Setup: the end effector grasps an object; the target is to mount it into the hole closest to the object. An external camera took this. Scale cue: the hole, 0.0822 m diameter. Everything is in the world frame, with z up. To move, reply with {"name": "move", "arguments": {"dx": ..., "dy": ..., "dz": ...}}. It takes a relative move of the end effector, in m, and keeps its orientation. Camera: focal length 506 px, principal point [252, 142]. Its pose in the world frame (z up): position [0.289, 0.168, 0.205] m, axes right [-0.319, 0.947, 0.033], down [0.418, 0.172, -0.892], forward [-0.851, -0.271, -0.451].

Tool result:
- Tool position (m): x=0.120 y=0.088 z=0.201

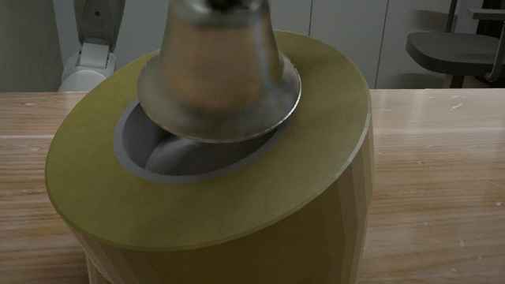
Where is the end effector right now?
x=0.120 y=0.088 z=0.201

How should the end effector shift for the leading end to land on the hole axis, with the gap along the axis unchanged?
{"name": "move", "arguments": {"dx": 0.010, "dy": -0.007, "dz": -0.004}}
